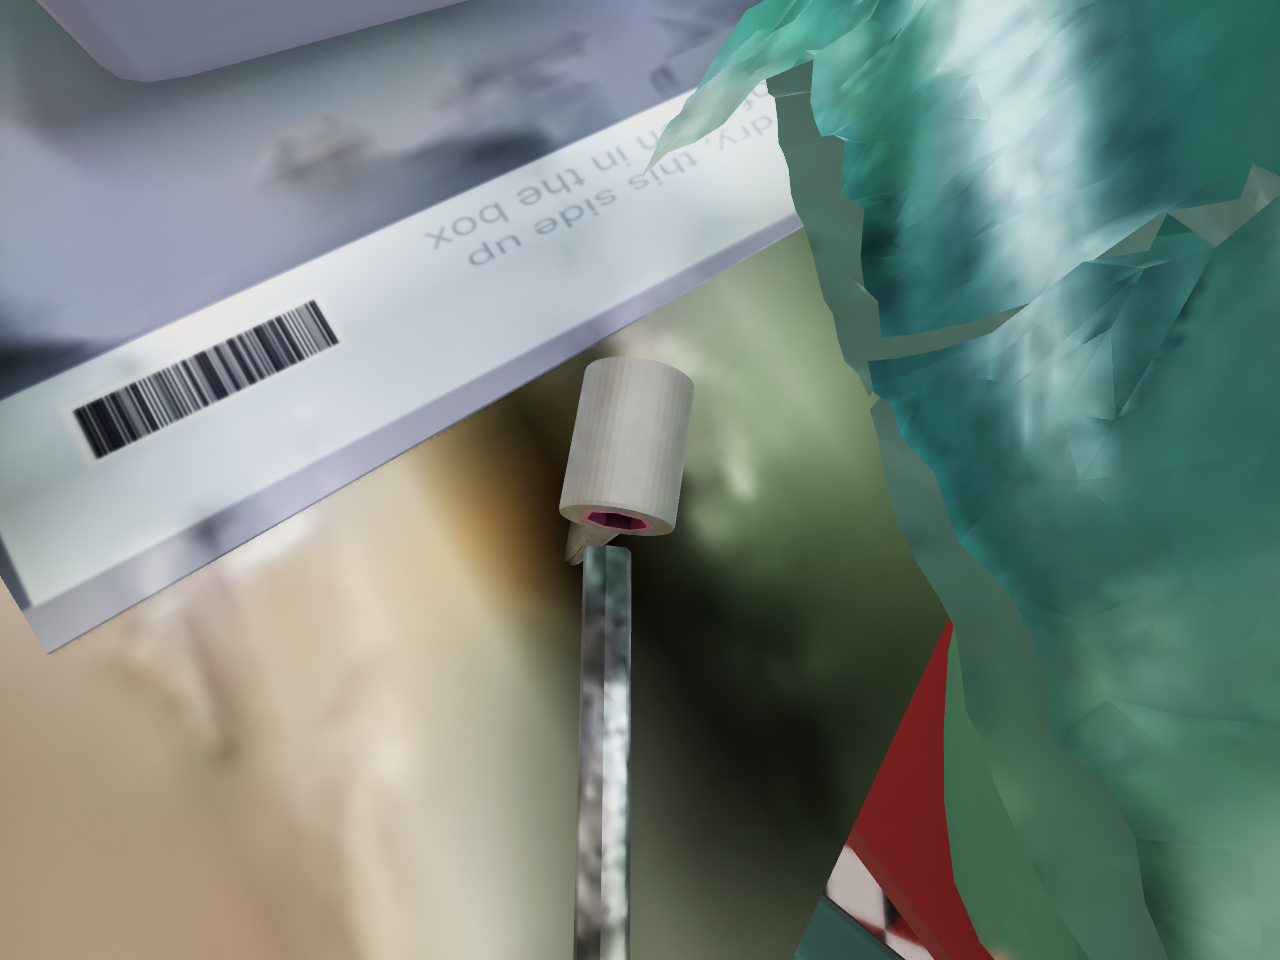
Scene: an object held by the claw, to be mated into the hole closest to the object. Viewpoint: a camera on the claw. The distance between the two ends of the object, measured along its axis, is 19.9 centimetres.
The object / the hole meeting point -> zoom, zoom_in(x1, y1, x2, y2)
zoom_in(390, 330, 820, 760)
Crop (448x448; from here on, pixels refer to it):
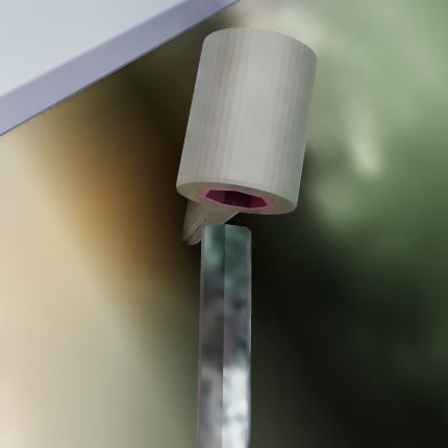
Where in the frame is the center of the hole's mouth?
(235, 199)
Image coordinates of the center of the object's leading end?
(226, 228)
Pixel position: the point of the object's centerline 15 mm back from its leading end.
(224, 349)
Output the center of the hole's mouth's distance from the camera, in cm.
10.2 cm
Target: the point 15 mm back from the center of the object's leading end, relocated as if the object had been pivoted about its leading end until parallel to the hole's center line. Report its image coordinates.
(206, 347)
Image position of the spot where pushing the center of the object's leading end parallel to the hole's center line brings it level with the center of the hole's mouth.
(232, 191)
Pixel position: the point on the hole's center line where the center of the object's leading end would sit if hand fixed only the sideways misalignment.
(229, 235)
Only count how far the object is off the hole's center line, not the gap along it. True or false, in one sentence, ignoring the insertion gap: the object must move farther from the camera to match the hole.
True, it must move farther from the camera.
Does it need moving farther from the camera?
Yes.
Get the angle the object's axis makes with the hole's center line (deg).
8
